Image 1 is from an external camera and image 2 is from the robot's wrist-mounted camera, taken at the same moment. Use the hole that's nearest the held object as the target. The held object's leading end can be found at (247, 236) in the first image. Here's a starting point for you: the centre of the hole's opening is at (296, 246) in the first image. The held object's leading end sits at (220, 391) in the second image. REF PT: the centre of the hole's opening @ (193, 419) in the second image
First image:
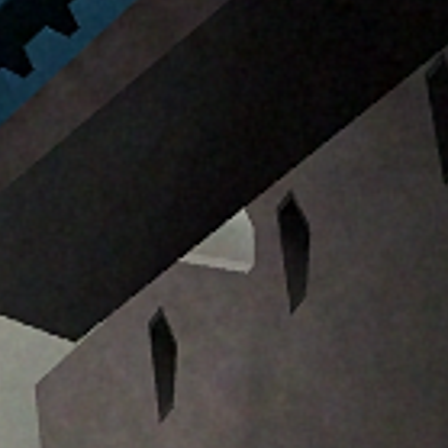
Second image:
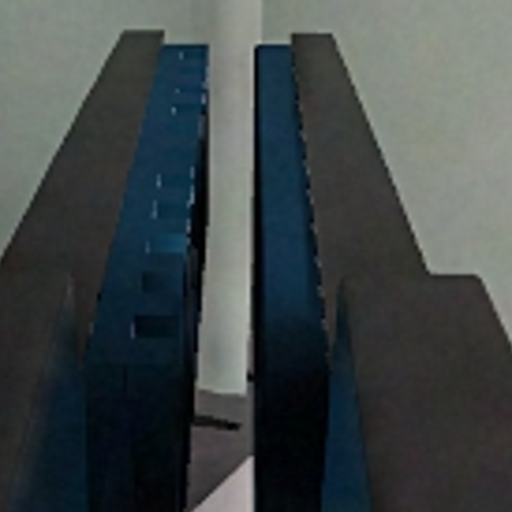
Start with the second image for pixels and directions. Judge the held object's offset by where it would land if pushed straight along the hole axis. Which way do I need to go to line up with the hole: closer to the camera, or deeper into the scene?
Closer to the camera.
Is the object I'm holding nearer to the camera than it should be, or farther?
It's farther than it should be.
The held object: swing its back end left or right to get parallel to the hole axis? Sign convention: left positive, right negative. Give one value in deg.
-8
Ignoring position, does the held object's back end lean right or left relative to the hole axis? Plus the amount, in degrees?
Left, 8°
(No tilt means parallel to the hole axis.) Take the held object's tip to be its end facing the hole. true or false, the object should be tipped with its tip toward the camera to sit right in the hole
true
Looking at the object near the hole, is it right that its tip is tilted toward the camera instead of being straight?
No
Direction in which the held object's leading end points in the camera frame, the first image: [0.72, 0.12, 0.68]
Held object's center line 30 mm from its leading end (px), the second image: (221, 64)
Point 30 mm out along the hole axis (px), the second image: (242, 91)
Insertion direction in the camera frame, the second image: [-0.15, 0.98, 0.13]
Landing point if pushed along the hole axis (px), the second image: (215, 417)
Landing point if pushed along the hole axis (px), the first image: (279, 240)
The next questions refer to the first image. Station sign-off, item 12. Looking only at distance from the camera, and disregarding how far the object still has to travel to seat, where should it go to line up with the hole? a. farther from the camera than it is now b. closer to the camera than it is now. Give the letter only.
b
